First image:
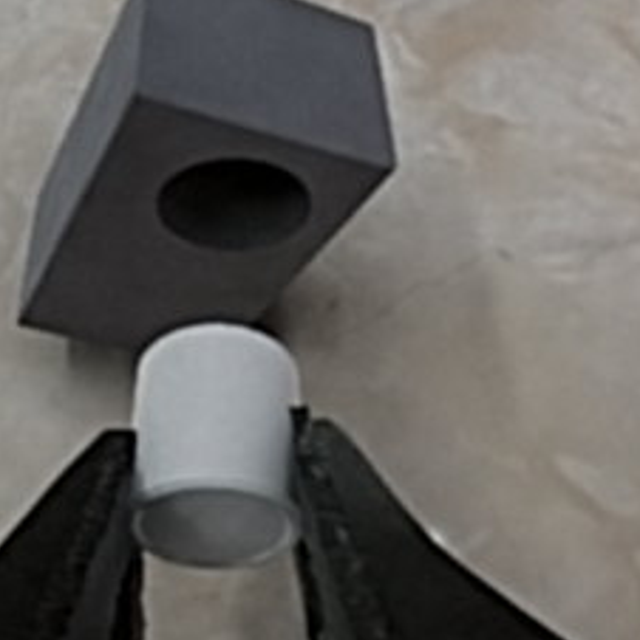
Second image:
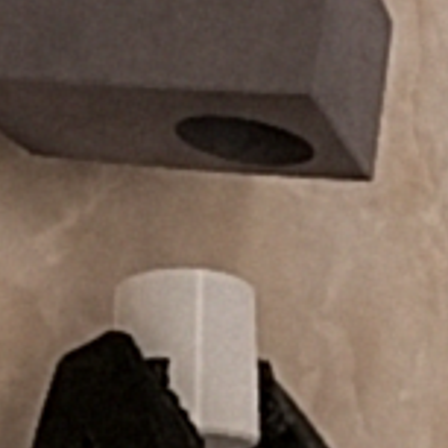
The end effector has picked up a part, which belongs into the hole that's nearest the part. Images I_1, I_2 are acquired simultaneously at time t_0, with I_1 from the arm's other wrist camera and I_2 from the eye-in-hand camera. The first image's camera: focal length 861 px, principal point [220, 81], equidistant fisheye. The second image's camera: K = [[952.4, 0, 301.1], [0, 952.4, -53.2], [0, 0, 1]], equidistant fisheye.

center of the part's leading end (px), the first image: [218, 380]
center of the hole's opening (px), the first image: [234, 207]
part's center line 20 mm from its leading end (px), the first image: [213, 516]
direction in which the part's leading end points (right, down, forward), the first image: [0.02, -0.48, 0.88]
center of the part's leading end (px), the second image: [185, 294]
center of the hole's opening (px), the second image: [244, 142]
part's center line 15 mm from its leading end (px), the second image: [185, 396]
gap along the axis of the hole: 24 mm
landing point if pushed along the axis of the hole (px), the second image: [215, 140]
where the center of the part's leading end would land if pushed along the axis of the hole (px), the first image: [220, 225]

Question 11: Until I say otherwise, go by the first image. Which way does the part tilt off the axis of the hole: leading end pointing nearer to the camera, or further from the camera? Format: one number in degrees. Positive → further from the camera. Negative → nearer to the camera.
+16.4

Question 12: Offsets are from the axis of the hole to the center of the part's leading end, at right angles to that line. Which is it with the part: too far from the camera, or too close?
Too far from the camera, 4 mm.

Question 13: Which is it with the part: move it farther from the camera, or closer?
Move it closer to the camera, 4 mm.

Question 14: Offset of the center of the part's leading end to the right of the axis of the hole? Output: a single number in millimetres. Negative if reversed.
-2

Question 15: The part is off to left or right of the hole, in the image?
Left

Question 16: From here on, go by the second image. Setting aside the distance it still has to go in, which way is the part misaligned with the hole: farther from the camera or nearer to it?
Farther

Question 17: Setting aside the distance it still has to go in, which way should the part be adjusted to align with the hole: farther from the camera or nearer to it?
Nearer
